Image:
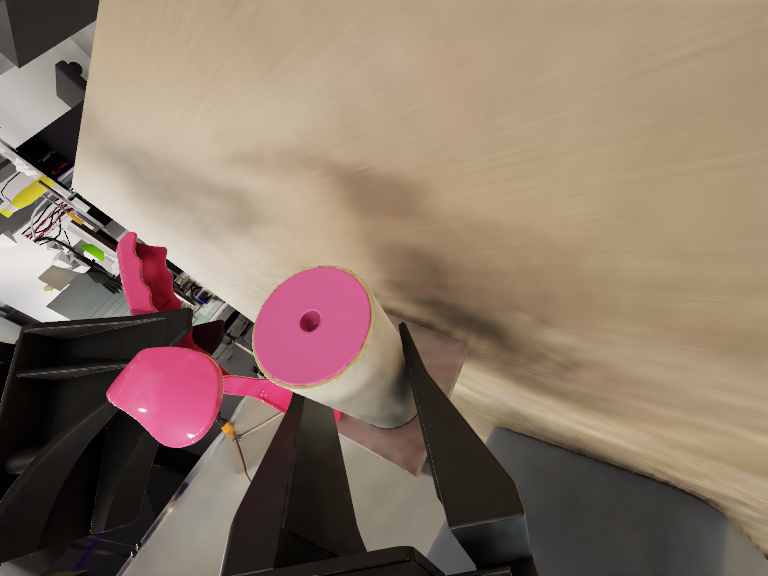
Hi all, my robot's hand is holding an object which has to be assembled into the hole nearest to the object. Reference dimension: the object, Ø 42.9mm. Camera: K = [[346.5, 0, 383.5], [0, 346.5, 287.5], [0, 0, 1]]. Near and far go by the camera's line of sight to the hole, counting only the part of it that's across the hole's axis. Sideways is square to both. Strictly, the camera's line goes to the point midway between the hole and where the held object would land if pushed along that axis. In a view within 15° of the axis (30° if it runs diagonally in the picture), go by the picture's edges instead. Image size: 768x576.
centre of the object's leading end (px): [388, 387]
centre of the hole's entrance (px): [388, 391]
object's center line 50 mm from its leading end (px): [360, 363]
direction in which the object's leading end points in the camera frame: [0.27, 0.46, 0.85]
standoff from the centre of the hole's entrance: 24.2 mm
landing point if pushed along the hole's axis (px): [394, 397]
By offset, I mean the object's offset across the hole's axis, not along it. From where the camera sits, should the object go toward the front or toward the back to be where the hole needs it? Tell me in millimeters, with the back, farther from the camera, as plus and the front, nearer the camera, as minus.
+5.1 mm
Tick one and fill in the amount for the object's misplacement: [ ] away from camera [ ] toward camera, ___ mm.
Toward camera, 5.1 mm
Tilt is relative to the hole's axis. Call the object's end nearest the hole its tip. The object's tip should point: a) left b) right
a
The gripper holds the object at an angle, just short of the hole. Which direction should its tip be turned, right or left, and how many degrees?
Left, 6 degrees
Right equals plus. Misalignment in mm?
1.0 mm
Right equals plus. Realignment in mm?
-1.0 mm
